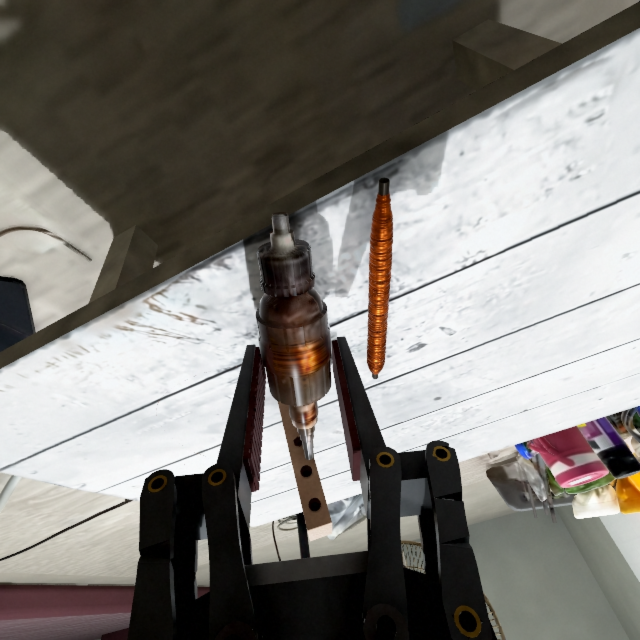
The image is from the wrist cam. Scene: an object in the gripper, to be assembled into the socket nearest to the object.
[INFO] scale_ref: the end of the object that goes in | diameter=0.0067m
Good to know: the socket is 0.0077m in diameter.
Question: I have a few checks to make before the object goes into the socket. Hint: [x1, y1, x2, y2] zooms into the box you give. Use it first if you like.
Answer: [270, 400, 370, 500]
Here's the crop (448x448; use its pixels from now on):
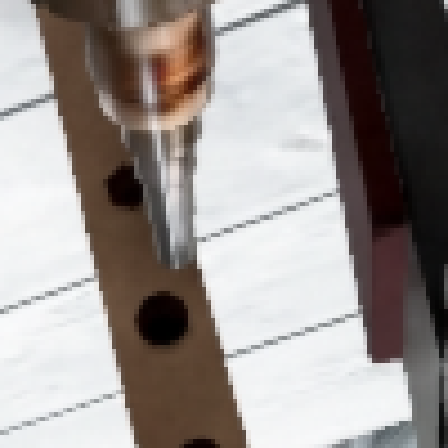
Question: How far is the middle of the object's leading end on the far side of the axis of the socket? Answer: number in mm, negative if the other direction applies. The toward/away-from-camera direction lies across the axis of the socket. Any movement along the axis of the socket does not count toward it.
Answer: 3.4
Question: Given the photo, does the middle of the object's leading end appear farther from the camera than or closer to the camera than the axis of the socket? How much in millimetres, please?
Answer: 3.4 mm farther
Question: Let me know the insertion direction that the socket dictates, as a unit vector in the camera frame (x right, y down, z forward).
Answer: [0.03, 0.67, 0.75]
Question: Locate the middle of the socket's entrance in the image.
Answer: [162, 318]
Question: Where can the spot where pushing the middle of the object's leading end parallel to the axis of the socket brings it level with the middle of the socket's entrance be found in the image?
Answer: [182, 290]
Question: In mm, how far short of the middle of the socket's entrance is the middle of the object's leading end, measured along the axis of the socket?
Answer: 14.4 mm
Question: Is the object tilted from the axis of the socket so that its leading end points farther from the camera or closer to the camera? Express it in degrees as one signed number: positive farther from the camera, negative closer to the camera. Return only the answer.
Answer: -18.1
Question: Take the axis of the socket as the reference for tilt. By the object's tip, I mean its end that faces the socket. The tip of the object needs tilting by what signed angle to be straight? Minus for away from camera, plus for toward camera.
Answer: -18.1°
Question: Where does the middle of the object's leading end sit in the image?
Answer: [177, 253]
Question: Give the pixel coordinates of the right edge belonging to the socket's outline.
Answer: [188, 313]
